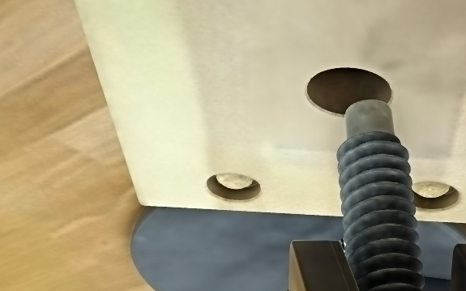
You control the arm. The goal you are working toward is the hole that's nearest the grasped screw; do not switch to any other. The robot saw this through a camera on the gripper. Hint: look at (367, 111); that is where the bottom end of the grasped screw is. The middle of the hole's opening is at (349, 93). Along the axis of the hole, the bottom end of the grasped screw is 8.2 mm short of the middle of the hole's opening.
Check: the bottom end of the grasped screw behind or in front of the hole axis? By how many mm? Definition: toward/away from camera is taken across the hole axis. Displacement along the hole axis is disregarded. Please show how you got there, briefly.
Leading end at (367, 111), hole at (349, 93)
Gap along the axis ≈ 8.2 mm
Pushed straight in, it lands at (370, 69)
Its miss has a component of 25.3 px toward the viewer
Scale that way ≈ 3.53 px/mm
Offset = 25.3 / 3.53 = 7.2 mm
So: 7.2 mm in front
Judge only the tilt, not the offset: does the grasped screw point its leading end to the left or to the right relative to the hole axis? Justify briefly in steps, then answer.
Leading end at (367, 111)
30 mm back along its center line: (385, 280)
If it were straight, that would be at (355, 282)
The difference has a component of 30.0 px to the right
At about 6.94 px/mm, that's 30.0 / 6.94 = 4.3 mm
Its rear end leans asin(4.3 / 30) = 8° that way, so its leading end points to the left
So: left
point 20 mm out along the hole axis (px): (340, 197)
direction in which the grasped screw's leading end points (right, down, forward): [-0.02, -0.85, 0.53]
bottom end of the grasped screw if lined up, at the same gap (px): (345, 134)
